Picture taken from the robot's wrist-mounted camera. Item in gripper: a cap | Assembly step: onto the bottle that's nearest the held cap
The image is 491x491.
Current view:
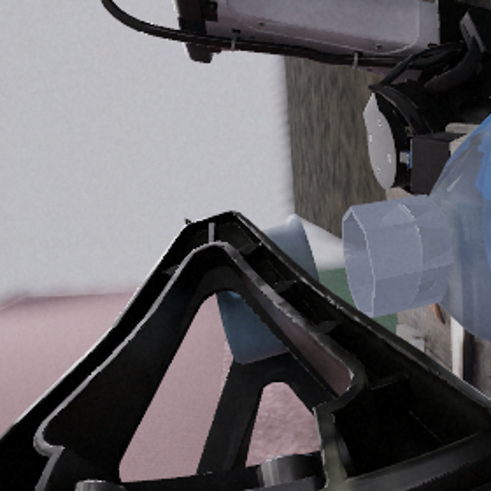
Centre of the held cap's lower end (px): x=309, y=280
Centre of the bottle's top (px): x=356, y=263
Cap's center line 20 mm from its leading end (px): x=228, y=298
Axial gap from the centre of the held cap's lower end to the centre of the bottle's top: 1.14 cm
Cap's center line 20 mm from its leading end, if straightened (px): x=226, y=291
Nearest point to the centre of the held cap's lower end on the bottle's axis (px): x=309, y=271
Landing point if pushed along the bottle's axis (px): x=355, y=273
